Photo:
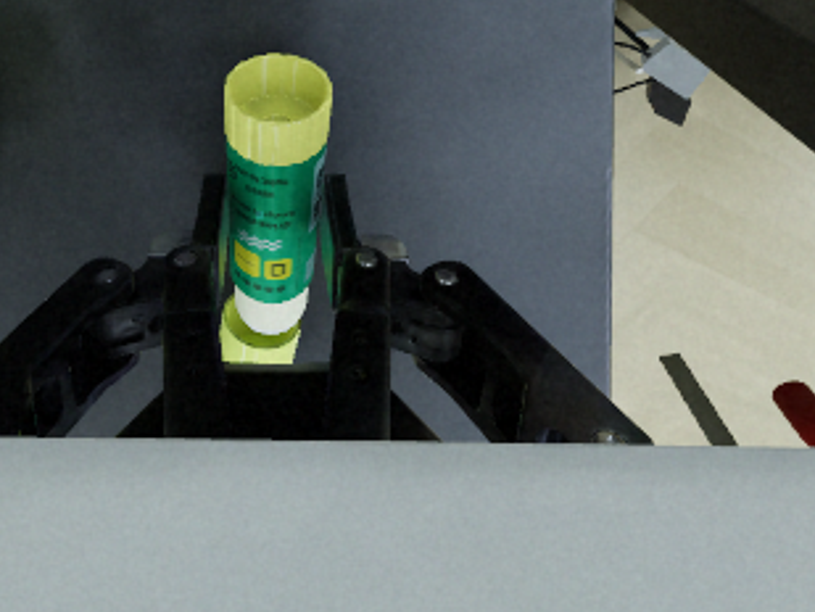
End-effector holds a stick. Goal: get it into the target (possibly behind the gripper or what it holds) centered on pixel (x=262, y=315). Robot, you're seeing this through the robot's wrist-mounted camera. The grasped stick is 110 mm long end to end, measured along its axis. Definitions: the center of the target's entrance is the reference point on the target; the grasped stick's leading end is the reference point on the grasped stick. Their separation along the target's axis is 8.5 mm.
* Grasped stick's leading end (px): x=270, y=303
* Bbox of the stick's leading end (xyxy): [237, 275, 302, 335]
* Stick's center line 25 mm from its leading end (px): x=271, y=265
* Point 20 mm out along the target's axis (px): x=269, y=278
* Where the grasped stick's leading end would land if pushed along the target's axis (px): x=267, y=319
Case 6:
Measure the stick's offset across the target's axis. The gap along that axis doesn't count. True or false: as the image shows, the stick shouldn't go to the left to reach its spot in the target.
False
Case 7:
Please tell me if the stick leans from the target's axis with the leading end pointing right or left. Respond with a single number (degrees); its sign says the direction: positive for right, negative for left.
+5
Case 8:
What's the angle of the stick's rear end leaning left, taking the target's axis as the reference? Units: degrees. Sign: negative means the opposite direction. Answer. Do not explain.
+5
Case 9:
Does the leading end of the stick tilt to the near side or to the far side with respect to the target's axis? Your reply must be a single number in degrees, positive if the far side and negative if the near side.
+13
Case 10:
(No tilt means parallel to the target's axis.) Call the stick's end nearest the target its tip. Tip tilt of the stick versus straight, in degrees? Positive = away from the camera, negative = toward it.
+13°
